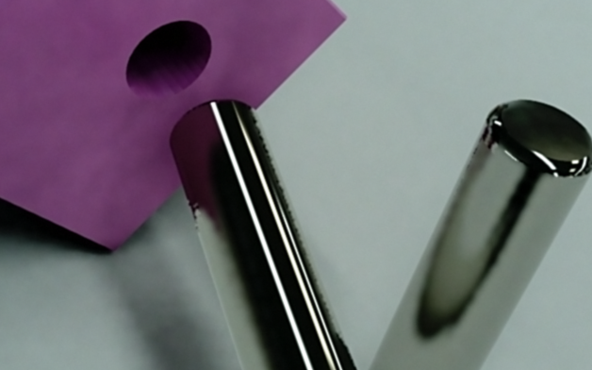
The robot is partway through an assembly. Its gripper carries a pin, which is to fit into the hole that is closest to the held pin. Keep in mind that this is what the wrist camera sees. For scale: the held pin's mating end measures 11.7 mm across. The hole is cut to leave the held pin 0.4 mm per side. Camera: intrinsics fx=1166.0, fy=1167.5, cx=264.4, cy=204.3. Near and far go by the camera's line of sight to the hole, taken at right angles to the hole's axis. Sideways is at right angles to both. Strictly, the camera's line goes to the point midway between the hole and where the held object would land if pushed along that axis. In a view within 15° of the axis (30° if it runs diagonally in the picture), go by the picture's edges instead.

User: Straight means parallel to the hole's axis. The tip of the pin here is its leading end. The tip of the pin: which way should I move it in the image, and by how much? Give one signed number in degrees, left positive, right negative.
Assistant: 14°
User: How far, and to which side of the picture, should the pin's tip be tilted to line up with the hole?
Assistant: 14° to the left
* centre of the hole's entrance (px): [169, 61]
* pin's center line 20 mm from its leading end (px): [258, 254]
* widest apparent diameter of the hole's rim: 96 px
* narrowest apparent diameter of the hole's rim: 65 px
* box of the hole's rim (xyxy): [125, 20, 211, 99]
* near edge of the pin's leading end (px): [193, 101]
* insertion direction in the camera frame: [-0.51, -0.65, 0.56]
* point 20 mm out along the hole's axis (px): [246, 159]
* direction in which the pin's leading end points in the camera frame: [-0.29, -0.78, 0.56]
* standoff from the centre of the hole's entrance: 11.0 mm
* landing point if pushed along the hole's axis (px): [171, 74]
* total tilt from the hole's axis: 14 degrees
